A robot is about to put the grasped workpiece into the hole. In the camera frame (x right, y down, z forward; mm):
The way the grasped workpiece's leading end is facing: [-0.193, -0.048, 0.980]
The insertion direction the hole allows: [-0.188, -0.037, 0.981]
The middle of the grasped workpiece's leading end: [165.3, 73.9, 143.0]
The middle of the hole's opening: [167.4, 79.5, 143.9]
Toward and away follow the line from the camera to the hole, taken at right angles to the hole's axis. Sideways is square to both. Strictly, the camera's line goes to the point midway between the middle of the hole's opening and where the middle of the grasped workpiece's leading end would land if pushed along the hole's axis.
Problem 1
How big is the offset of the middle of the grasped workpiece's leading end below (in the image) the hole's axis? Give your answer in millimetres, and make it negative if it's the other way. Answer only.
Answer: -4.3

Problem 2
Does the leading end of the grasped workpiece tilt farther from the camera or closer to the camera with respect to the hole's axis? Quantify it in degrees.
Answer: 0°

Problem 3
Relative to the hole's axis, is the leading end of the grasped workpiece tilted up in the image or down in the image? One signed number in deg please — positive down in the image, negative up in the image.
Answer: 0

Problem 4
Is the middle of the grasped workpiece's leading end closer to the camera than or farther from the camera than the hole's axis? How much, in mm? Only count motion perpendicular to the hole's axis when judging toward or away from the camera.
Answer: 4.2 mm closer
